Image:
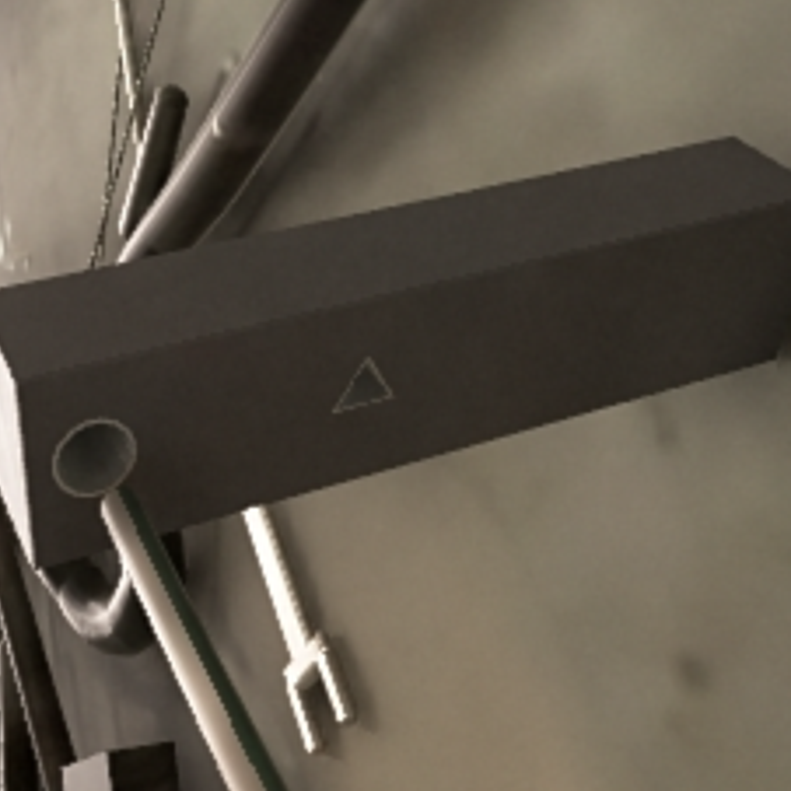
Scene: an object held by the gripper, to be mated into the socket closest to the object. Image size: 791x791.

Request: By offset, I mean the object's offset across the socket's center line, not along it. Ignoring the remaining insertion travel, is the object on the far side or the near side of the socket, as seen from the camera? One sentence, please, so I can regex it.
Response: It is on the far side.

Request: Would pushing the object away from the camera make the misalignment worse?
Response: Yes

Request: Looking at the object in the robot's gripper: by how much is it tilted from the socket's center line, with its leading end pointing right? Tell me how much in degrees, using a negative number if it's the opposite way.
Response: -0.3

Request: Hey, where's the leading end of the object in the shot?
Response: (118, 501)

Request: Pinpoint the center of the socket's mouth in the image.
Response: (94, 458)

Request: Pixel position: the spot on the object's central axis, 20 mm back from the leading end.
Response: (192, 644)

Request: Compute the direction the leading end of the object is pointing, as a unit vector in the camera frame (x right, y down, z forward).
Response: [-0.40, -0.51, 0.76]

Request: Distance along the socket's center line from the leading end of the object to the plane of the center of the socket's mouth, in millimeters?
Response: 2 mm

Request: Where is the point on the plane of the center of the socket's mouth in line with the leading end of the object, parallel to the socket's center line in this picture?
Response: (110, 486)

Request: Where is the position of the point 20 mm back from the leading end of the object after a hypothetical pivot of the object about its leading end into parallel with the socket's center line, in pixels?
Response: (191, 644)
